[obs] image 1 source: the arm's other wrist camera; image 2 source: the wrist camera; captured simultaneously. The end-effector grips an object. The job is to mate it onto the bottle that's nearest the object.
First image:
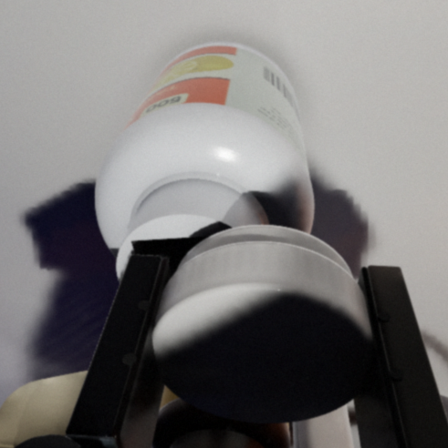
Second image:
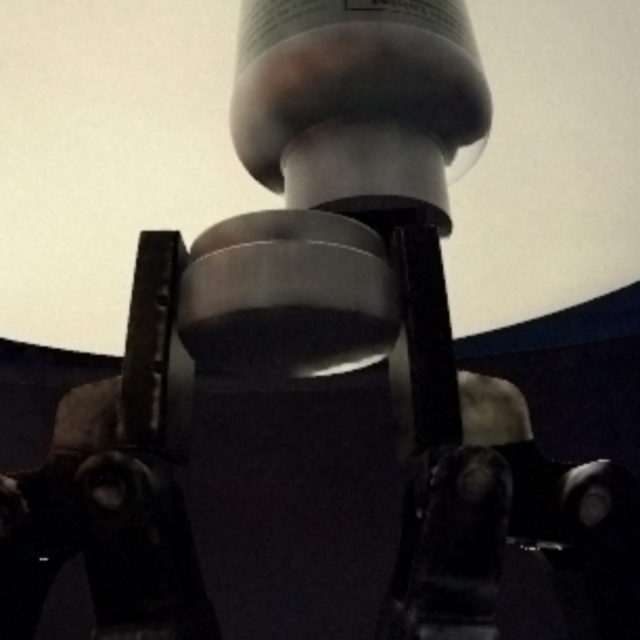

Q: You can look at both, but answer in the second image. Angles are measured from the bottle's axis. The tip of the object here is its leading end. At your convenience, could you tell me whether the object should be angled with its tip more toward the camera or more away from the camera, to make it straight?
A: Toward
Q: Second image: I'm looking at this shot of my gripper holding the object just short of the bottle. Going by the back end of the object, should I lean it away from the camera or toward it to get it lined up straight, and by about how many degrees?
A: Away from the camera, 3°
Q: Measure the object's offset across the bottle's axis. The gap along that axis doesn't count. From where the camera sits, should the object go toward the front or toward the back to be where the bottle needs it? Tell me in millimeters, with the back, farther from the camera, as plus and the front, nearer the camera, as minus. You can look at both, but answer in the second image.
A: +0.8 mm
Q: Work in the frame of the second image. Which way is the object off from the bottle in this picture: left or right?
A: left
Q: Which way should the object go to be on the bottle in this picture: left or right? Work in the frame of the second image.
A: right
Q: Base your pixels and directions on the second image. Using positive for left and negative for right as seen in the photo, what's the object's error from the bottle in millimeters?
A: +15.2 mm
